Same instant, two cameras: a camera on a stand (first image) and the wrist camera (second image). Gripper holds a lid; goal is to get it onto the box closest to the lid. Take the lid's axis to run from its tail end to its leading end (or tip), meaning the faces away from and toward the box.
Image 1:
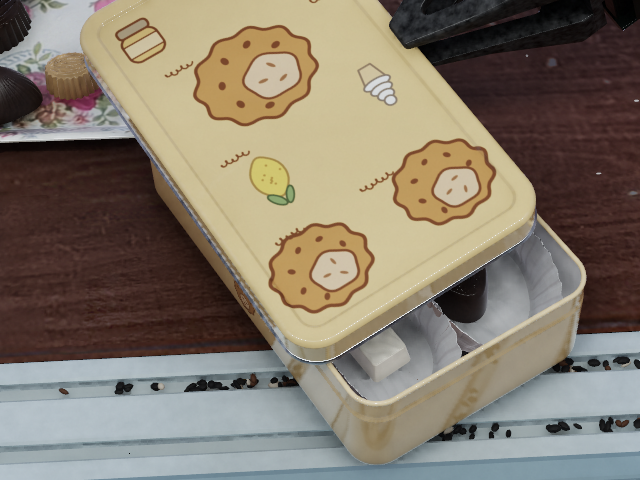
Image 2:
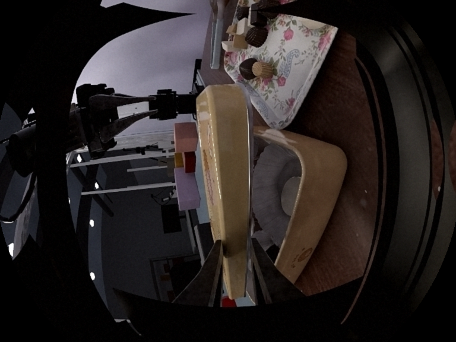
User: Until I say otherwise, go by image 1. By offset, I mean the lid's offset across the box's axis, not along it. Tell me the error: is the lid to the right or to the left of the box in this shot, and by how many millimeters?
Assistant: To the left, 22.1 millimeters
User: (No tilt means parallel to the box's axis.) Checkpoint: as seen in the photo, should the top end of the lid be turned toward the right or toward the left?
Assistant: right
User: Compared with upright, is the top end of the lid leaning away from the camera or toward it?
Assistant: toward
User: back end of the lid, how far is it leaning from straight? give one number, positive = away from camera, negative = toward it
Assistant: -8°
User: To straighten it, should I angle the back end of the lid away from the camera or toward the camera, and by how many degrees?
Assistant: Away from the camera, 8 degrees
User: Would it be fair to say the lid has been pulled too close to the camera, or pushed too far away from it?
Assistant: pushed
